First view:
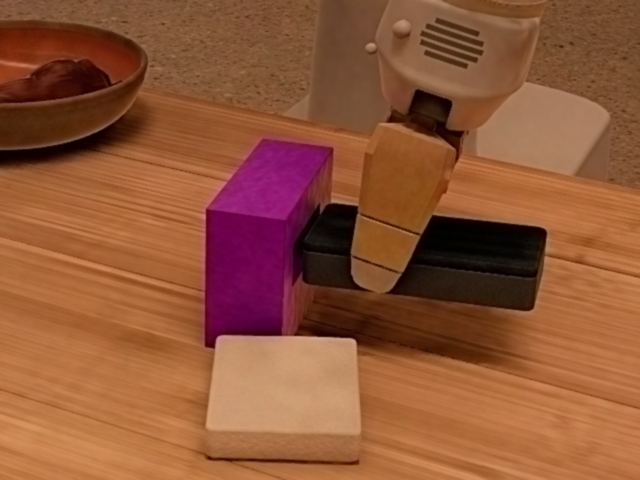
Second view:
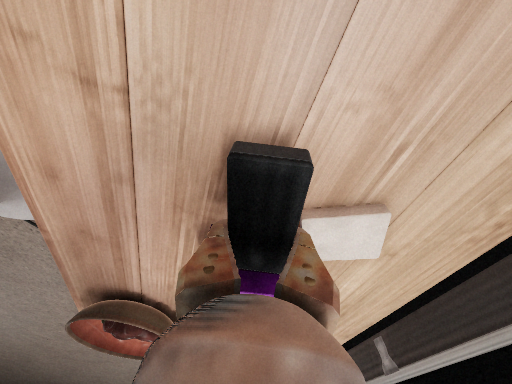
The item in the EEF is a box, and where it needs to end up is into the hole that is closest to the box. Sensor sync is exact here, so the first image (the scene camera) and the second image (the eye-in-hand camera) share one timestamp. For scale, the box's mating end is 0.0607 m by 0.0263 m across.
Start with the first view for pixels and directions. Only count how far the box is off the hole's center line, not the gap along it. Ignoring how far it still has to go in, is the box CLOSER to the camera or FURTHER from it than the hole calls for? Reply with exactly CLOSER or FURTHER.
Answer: CLOSER
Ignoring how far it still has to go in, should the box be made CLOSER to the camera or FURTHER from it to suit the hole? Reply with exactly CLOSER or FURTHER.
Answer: FURTHER
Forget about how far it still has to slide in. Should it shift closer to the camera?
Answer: No
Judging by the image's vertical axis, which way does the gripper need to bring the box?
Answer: Down
